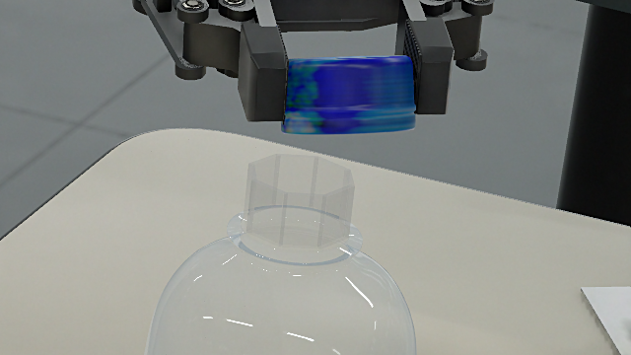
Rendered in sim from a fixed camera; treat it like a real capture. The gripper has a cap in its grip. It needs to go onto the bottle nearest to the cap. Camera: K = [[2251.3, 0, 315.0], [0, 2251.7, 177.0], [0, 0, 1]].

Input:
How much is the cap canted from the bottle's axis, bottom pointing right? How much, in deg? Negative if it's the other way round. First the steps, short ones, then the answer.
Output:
Bottom at (348, 130)
10 mm back along its center line: (347, 87)
If it were straight, that would be at (353, 90)
The difference has a component of 6.2 px left
At about 4.31 px/mm, that's 6.2 / 4.31 = 1.4 mm
Its tail end leans asin(1.4 / 10) = 8° that way, so its bottom points right
Answer: 8

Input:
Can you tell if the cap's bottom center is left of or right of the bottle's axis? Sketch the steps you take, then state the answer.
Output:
Bottom at (348, 130), bottle at (301, 174)
Gap along the axis ≈ 12.3 mm
Pushed straight on, it lands at (342, 179)
Its miss has a component of 42.0 px right
Scale that way ≈ 4.26 px/mm
Offset = 42.0 / 4.26 = 9.9 mm
Answer: right

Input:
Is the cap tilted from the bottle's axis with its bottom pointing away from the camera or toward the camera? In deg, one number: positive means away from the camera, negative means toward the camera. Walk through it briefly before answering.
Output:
If it were straight, the cap would be seen about 69° from end-on
It's seen about 87° from end-on
Its tail end leans 87 - 69 = 18° away from the camera, so its bottom points toward the camera
Answer: -18

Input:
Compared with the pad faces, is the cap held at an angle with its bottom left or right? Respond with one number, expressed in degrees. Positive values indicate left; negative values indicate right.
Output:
0
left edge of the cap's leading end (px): (281, 133)
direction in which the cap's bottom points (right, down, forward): [0.03, 1.00, 0.07]
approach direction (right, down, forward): [-0.10, 0.92, 0.39]
